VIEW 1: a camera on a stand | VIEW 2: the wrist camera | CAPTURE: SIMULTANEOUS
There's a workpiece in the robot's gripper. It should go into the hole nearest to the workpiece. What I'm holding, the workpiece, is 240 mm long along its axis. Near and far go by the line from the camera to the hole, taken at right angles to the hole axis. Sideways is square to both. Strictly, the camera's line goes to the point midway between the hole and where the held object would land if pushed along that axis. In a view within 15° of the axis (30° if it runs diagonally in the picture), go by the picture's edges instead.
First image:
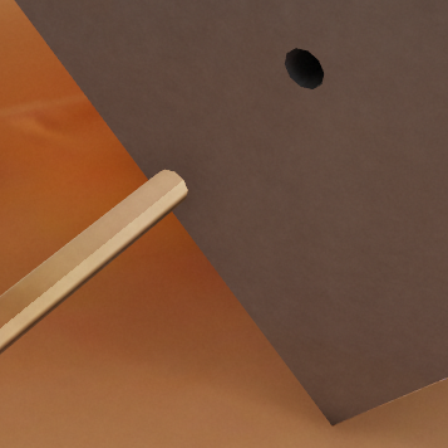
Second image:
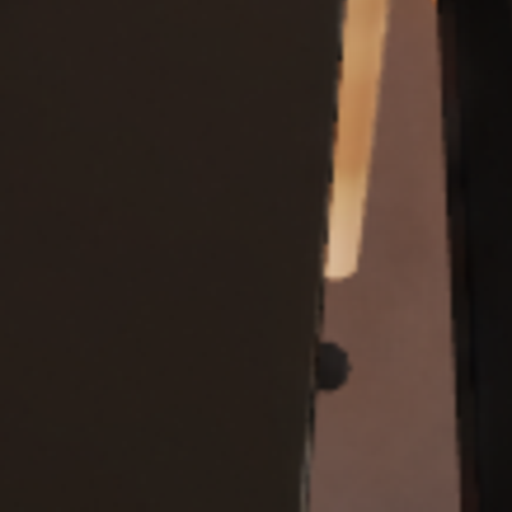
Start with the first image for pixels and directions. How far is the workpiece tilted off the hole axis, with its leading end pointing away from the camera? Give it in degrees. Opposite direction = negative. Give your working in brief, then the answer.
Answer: If it were straight, the workpiece would be seen about 50° from end-on
It's seen about 47° from end-on
Its tail end leans 50 - 47 = 3° towards the camera, so its leading end points away from the camera
Answer: 3
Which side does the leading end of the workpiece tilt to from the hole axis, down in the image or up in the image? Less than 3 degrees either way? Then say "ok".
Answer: ok
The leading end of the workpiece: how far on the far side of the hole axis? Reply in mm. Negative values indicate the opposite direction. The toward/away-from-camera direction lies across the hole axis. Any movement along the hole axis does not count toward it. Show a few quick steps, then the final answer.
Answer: The first image: leading end at x=171, y=186, hole at x=304, y=68
The second image: leading end at x=337, y=257, hole at x=323, y=366
Let g be the gap along the axis, d the offset away from the first image's camera, and s the offset downward in the first image
s ≈ 0.2 mm
In the first image it looks 18.1 mm out along the axis: 0.71 g + 0.7 d = 18.1
In the second image it looks 0.1 mm across the axis (right is positive): 0.64 d - 0.77 s = 0.1
Solving: g = 25.1 mm, d = 0.4 mm
Answer: 0.4
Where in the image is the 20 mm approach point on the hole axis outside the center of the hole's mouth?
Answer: x=200, y=159
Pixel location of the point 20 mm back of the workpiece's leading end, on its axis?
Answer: x=48, y=285
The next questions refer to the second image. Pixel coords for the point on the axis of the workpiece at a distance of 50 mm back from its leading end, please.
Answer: x=358, y=17
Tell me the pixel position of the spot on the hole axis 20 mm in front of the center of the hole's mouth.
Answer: x=333, y=283
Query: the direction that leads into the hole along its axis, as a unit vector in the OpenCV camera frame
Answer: [-0.01, 0.61, 0.79]
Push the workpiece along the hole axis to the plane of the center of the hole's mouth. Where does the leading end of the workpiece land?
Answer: x=324, y=362
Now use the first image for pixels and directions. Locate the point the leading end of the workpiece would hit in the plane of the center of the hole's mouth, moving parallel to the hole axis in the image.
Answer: x=303, y=71
